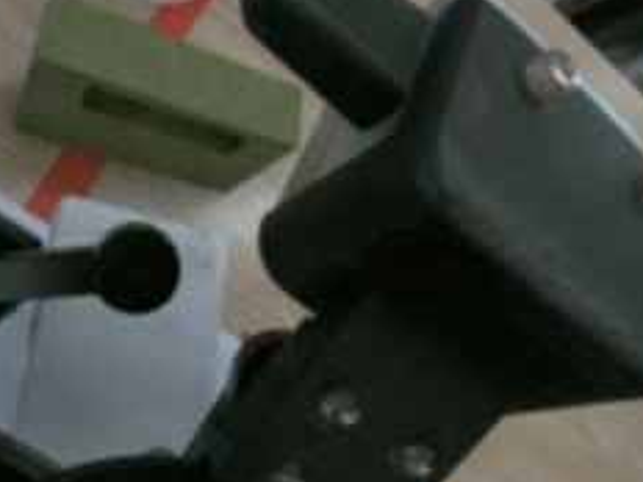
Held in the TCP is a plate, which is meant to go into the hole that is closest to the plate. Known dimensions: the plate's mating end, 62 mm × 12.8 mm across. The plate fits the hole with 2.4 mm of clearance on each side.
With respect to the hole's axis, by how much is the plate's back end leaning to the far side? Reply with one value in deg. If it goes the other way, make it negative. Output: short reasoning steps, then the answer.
If it were straight, the plate would be seen about 71° from end-on
It's seen about 71° from end-on
Its back end leans 71 - 71 = 0°
=> 0
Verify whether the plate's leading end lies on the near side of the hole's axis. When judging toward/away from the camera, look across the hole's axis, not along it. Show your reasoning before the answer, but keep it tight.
Leading end at (146,218), hole at (165,123)
Gap along the axis ≈ 44.3 mm
Pushed straight in, it lands at (163,108)
Its miss has a component of 14.3 px to the near side
Scale that way ≈ 1.32 px/mm
Offset = 14.3 / 1.32 = 10.8 mm
=> Yes
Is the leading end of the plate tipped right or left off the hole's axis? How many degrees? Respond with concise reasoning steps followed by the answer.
Leading end at (146,218)
50 mm back along its center line: (124,361)
If it were straight, that would be at (123,361)
The difference has a component of 1.0 px right
At about 3.08 px/mm, that's 1.0 / 3.08 = 0.3 mm
Its back end leans asin(0.3 / 50) = 0° that way
=> 0°
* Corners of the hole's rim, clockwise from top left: (89,84), (250,140), (229,155), (78,106)
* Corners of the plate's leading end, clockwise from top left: (64,190), (230,233), (214,241), (57,201)
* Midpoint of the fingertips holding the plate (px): (131,337)
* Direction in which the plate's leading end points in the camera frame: [0.11, -0.95, 0.29]
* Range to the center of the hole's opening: 21.8 cm
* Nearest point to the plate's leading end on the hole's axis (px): (149,228)
